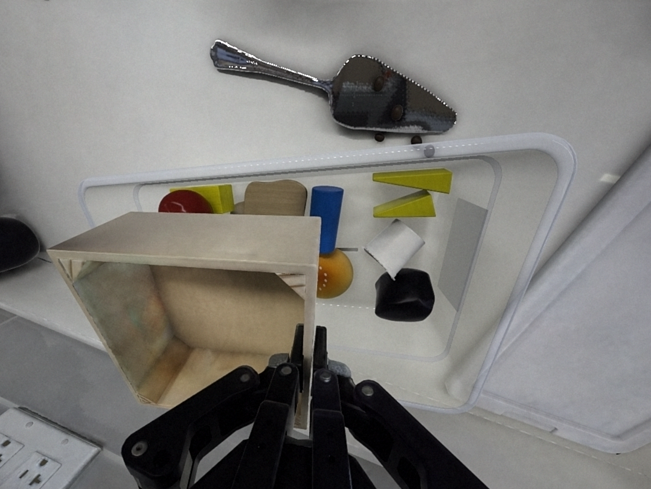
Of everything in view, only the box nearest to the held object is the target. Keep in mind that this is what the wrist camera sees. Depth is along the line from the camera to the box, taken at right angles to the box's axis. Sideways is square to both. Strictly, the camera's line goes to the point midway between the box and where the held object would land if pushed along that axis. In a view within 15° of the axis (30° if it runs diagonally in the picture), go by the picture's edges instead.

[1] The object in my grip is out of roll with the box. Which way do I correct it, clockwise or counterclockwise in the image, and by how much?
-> Counterclockwise, by 5.5°.
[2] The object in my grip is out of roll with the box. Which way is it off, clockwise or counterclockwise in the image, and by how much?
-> Clockwise, by 5.5°.
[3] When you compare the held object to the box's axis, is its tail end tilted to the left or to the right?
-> right
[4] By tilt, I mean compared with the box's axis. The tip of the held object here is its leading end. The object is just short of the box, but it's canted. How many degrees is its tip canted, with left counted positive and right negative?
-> +8.9°
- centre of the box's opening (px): (267, 298)
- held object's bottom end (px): (233, 295)
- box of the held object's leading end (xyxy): [129, 210, 322, 359]
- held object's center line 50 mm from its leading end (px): (209, 341)
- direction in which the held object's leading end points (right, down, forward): [0.16, -0.56, 0.81]
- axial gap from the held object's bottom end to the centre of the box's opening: 14.0 mm
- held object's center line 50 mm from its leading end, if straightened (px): (197, 336)
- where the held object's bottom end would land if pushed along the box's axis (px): (241, 287)
